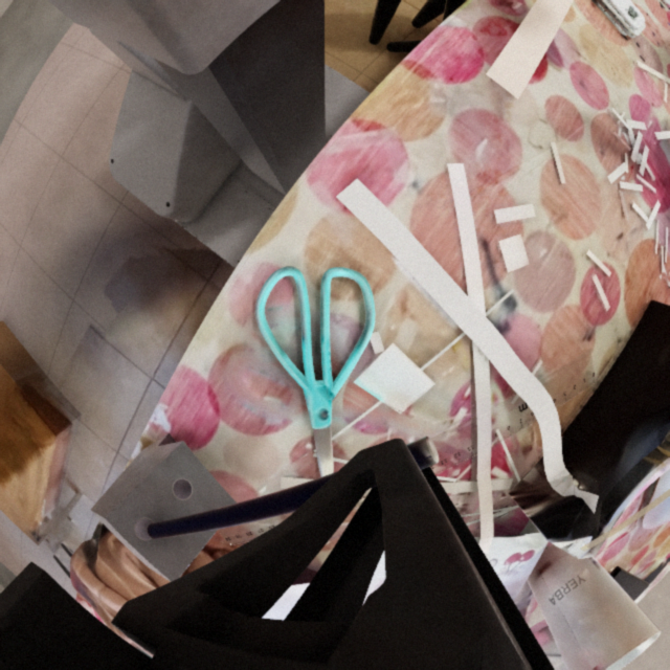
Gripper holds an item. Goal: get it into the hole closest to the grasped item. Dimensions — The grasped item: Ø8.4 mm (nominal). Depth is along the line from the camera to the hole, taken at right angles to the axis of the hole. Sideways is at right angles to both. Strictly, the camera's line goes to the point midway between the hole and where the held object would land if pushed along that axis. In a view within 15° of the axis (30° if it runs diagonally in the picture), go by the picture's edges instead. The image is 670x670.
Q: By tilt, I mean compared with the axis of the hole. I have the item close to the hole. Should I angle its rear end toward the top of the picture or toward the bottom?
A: Bottom
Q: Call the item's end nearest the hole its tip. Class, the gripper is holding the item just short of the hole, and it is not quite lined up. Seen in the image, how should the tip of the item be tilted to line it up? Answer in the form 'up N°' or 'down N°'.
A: up 16°
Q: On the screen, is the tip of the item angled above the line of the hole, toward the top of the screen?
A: No
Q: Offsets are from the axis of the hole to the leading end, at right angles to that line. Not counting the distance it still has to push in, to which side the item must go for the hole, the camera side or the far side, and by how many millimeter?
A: To the camera side, 2.9 mm.
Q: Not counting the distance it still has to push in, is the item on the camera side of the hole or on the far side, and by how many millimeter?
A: On the far side, 2.9 mm.
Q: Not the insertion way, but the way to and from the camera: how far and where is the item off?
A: 2.9 mm too far from the camera
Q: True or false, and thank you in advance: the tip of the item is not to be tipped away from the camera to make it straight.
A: False
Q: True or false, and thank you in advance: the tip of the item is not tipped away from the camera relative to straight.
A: True
